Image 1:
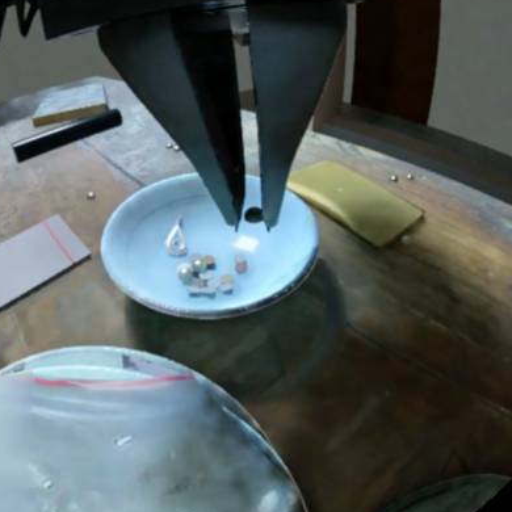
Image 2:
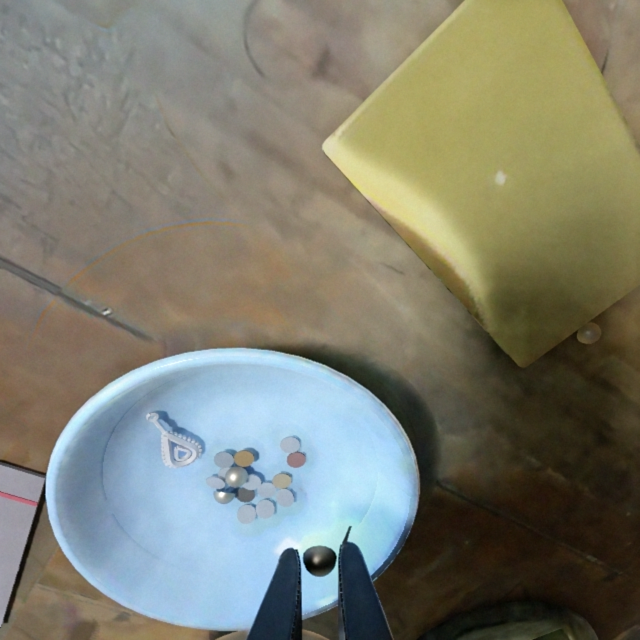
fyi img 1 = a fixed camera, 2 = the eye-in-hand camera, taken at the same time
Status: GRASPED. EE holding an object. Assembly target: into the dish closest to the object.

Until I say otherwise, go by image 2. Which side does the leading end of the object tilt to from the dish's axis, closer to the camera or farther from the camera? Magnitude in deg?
Closer, 2.0°
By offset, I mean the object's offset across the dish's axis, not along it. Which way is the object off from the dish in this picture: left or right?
right
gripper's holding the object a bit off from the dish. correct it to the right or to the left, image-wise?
to the left
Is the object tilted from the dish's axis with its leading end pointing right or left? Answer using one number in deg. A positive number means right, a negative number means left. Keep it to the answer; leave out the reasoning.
+5.3
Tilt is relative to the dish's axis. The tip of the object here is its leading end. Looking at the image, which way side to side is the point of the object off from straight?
Right
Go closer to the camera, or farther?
Closer.
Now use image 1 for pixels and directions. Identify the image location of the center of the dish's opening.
(209, 224)
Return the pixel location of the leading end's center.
(254, 216)
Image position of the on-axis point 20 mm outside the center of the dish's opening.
(207, 182)
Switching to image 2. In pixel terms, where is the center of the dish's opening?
(241, 516)
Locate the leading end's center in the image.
(319, 557)
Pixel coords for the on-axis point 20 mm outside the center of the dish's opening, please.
(231, 599)
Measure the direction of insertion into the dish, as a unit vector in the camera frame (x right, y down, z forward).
[-0.08, -0.37, 0.93]
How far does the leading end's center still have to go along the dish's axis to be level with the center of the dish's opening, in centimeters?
0.9 cm
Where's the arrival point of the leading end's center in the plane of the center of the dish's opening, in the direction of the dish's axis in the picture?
(316, 522)
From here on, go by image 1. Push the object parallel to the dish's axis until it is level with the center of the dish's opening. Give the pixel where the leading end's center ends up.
(253, 236)
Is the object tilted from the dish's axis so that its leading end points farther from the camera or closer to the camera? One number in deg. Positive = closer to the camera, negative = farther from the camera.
-0.6
